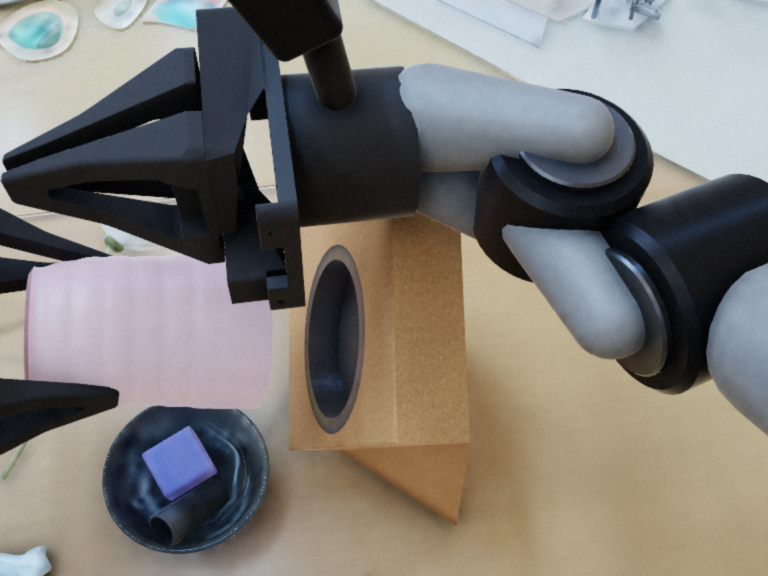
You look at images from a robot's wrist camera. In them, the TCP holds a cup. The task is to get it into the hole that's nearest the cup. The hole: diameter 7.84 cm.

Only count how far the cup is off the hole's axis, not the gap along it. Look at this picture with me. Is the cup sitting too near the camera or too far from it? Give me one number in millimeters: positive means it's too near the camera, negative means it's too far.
-8.8 mm

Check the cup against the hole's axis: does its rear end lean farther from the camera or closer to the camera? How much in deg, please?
farther, 3°

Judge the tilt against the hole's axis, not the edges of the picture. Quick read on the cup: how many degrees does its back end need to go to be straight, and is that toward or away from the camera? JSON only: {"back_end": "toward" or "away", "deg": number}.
{"back_end": "toward", "deg": 3}

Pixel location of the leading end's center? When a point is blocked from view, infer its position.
(257, 328)

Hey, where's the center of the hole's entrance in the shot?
(331, 338)

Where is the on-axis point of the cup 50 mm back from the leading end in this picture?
(151, 328)

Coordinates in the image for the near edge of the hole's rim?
(359, 339)

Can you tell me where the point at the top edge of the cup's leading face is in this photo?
(257, 249)

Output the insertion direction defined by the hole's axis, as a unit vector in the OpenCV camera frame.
[0.93, 0.05, 0.37]

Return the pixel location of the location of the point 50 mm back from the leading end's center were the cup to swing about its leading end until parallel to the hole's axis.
(152, 324)

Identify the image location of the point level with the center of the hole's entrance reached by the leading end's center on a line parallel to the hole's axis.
(326, 331)
